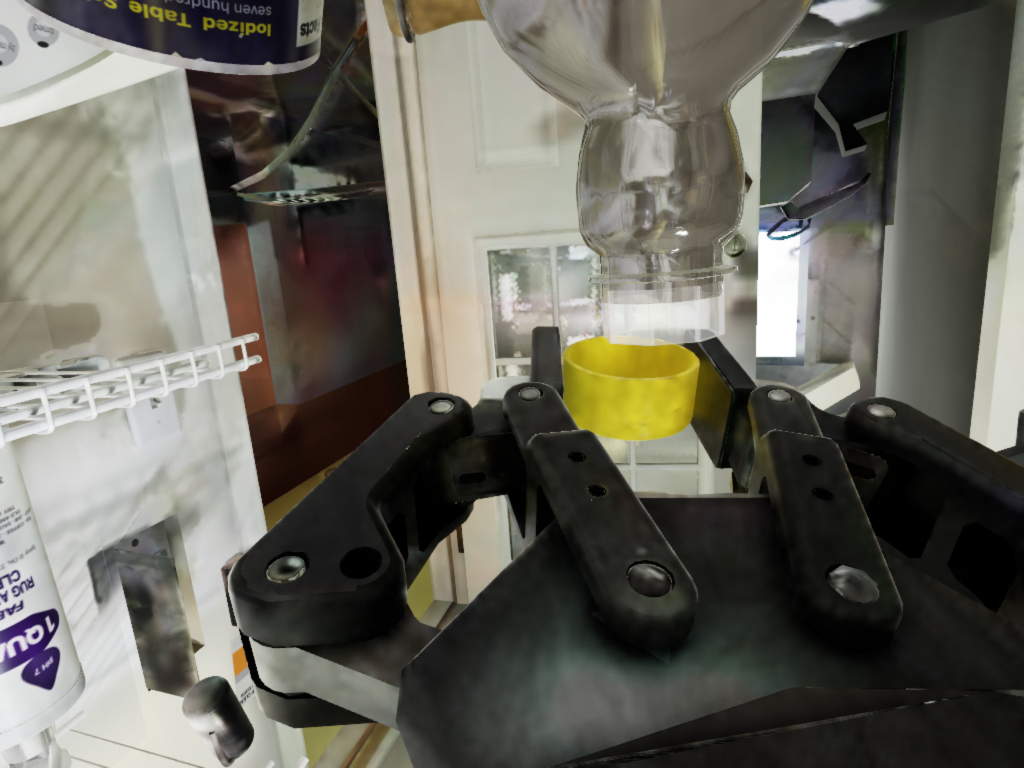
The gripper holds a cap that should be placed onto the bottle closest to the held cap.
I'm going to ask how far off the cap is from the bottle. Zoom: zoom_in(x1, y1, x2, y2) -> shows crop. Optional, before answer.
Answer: zoom_in(480, 210, 800, 530)
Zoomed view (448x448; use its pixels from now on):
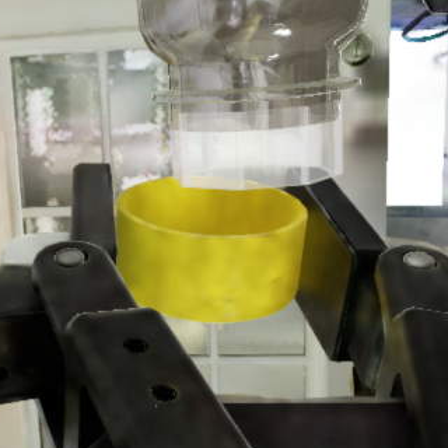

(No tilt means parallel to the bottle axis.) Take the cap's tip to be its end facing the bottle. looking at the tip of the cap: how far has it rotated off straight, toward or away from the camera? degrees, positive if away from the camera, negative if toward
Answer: -9°

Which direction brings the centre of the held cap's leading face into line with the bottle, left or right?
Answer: Right

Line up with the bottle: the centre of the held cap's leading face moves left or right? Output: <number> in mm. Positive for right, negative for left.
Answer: 7.9

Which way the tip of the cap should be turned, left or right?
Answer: It should be turned to the left.

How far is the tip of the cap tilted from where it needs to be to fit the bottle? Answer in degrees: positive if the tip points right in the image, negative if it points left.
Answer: +6°

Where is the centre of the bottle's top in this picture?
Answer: [254, 176]

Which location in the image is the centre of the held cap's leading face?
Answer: [210, 203]

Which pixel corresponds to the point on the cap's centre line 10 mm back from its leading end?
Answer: [206, 254]

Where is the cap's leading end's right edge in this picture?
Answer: [308, 210]

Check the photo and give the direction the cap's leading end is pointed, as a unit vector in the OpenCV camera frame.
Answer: [0.00, -0.93, -0.38]

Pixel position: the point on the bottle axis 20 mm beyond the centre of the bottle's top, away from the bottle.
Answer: [256, 285]

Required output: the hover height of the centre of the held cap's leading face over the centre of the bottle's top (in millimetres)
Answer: 4.9

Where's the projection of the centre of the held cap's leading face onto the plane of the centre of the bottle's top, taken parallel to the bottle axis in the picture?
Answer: [209, 176]
